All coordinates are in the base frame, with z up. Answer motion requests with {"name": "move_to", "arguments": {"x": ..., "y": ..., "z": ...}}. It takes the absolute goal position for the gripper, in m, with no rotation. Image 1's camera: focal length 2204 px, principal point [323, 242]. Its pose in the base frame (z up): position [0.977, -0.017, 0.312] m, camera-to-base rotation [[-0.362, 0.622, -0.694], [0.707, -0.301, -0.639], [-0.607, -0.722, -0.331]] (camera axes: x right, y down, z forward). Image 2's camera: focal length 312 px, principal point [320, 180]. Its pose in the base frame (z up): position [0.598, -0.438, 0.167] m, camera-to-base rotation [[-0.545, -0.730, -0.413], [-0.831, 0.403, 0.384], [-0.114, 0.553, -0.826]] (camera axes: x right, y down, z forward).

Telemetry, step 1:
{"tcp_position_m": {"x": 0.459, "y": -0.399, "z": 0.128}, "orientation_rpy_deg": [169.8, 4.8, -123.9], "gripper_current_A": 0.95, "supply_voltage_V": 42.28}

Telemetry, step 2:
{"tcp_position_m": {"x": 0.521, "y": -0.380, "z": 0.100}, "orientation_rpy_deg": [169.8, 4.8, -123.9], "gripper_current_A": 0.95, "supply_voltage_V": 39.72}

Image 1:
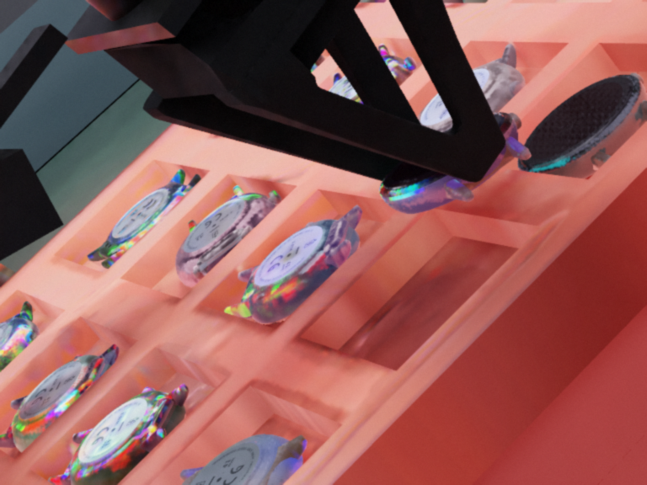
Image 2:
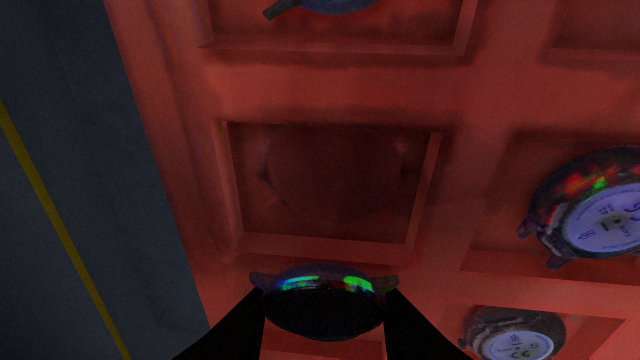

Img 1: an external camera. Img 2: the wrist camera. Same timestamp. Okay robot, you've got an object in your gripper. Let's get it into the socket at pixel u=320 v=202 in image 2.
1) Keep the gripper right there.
{"name": "move_to", "arguments": {"x": 0.521, "y": -0.380, "z": 0.100}}
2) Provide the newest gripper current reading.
0.95 A
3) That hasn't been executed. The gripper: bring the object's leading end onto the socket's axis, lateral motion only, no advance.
{"name": "move_to", "arguments": {"x": 0.548, "y": -0.394, "z": 0.100}}
